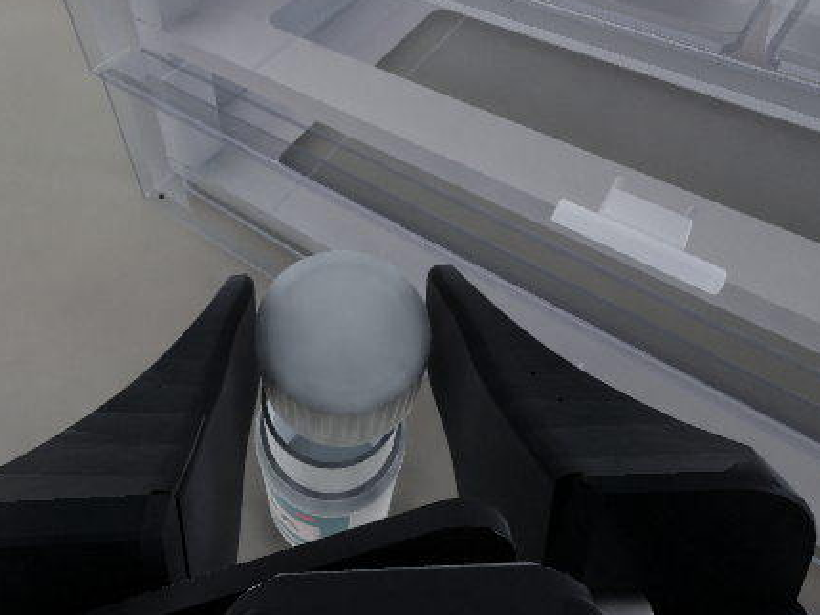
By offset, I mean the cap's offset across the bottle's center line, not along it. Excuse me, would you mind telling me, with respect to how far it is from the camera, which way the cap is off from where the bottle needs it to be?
Too far from the camera
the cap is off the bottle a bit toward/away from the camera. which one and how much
away, 6 mm
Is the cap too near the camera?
No
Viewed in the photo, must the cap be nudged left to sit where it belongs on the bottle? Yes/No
Yes
